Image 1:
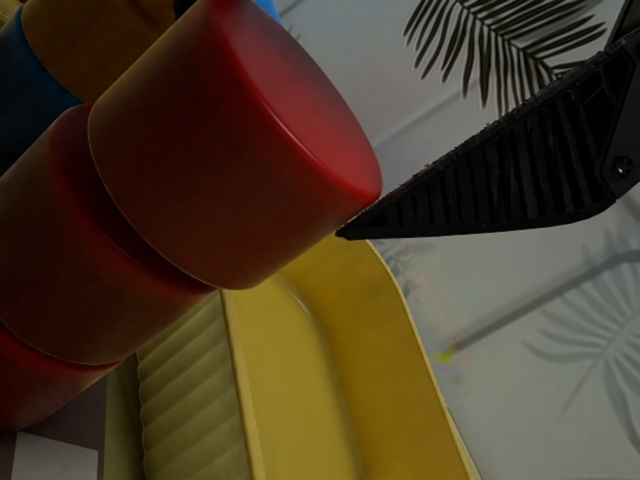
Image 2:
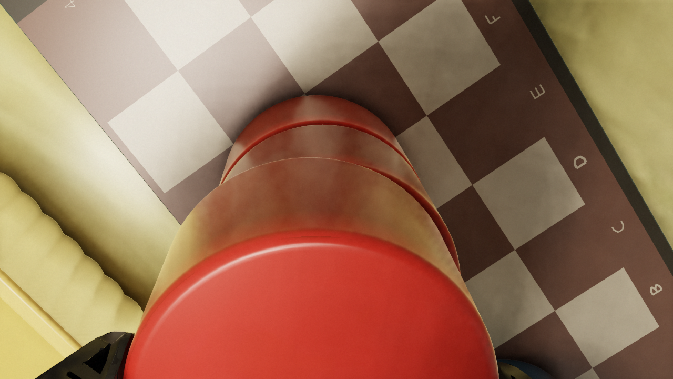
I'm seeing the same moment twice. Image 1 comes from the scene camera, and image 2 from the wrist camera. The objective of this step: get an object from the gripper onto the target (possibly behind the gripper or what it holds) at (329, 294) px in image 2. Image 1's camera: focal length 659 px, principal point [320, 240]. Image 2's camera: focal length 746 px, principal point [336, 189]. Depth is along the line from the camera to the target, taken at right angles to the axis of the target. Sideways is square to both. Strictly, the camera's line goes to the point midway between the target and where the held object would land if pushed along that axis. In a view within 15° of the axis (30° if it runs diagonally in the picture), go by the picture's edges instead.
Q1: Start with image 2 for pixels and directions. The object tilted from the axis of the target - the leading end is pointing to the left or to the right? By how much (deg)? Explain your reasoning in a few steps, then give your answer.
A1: Leading end at [308, 292]
20 mm back along its center line: [310, 348]
If it were straight, that would be at [312, 345]
The difference has a component of 1.3 px to the left
At about 6.13 px/mm, that's 1.3 / 6.13 = 0.2 mm
Its back end leans asin(0.2 / 20) = 1° that way, so its leading end points to the right
=> 1 deg right
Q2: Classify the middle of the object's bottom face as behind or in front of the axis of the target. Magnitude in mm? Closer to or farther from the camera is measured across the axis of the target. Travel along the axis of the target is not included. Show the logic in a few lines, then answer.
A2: Image 2: leading end at [308, 292], target at [329, 294]
Image 1: leading end at [185, 192], target at [157, 192]
Let g be the gap along the axis, d the offset away from image 2's camera, and s the offset to the right in image 2
s ≈ -4.0 mm
In image 2 it looks -0.9 mm out along the axis: 0.44 g + 0.9 d + 0.03 s = -0.9
In image 1 it looks 4.7 mm out along the axis: 0.86 g + 0.51 d = 4.7
Solving: g = 8.4 mm, d = -5.0 mm
=> 5.0 mm in front
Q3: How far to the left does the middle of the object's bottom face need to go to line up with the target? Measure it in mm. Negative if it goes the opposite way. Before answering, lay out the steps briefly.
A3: Leading end at [308, 292], target at [329, 294]
Gap along the axis ≈ 8.3 mm
Pushed straight on, it lands at [307, 273]
Its miss has a component of 20.0 px to the left
Scale that way ≈ 5.0 px/mm
Offset = 20.0 / 5.0 = 4.0 mm
=> -4.0
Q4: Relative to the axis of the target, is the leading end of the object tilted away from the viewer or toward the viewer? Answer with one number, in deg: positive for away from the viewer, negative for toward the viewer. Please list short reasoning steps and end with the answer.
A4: Leading end at [308, 292]
20 mm back along its center line: [310, 348]
If it were straight, that would be at [312, 345]
The difference has a component of 2.8 px away from the viewer
At about 5.44 px/mm, that's 2.8 / 5.44 = 0.5 mm
Its back end leans asin(0.5 / 20) = 1° that way, so its leading end points toward the viewer
=> -1
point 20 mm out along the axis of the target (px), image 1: [214, 141]
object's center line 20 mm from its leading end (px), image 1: [248, 139]
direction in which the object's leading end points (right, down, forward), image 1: [-0.76, 0.55, 0.36]
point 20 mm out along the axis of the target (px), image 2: [335, 343]
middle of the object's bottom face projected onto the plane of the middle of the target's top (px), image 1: [161, 212]
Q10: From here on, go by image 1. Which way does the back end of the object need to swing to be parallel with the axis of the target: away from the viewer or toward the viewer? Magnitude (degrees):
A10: 1 deg toward
